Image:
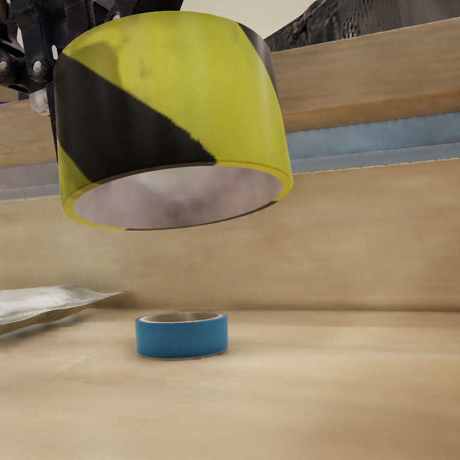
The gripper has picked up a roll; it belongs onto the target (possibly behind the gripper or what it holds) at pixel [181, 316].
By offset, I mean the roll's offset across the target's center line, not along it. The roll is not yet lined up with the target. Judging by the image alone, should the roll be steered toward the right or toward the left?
Toward the left

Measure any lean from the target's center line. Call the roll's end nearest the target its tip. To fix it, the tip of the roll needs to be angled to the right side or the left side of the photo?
It needs to be angled to the left side.

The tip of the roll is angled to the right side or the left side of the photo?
It is angled to the right side.

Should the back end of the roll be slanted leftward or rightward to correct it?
It should be slanted rightward.

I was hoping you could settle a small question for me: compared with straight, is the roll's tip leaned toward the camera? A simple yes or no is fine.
Yes
